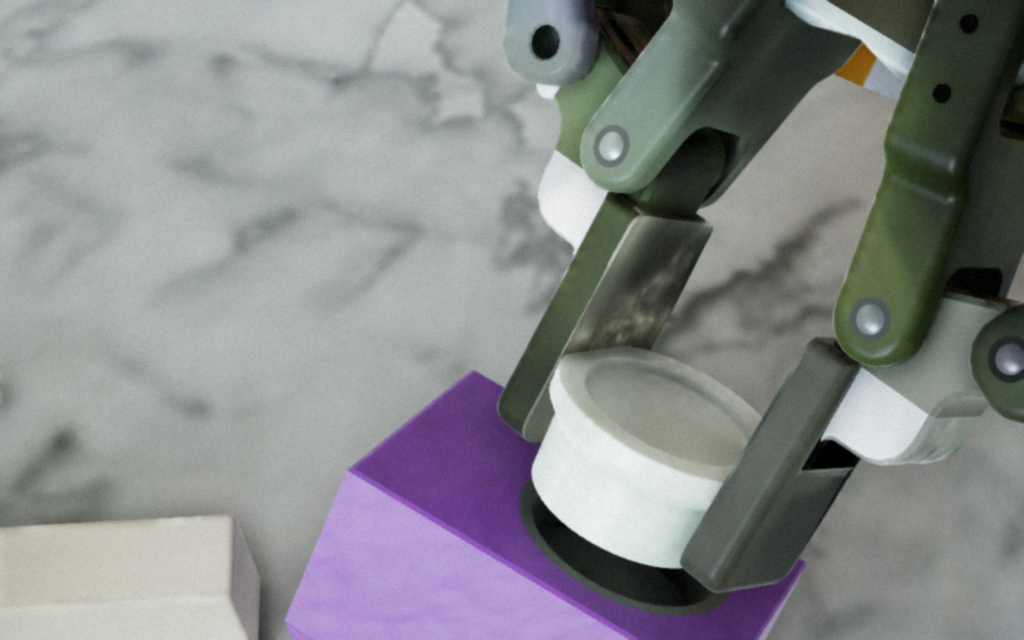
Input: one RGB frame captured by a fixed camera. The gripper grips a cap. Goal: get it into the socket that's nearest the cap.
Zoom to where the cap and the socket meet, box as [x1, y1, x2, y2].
[400, 240, 800, 640]
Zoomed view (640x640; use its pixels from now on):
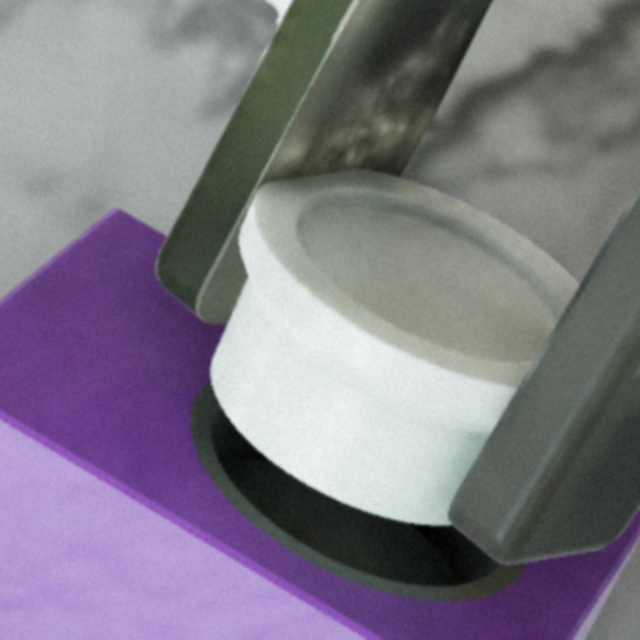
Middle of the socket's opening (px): (362, 478)
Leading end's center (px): (358, 426)
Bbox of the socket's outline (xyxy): [210, 377, 510, 585]
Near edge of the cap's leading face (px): (323, 495)
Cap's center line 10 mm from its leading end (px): (402, 335)
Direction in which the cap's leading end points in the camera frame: [-0.37, 0.84, 0.41]
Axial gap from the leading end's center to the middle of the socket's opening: 7.5 mm
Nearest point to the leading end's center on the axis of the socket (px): (394, 414)
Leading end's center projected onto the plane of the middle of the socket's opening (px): (326, 491)
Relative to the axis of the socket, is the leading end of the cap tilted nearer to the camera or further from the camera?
Nearer
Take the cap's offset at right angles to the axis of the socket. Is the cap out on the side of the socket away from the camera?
No
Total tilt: 2°
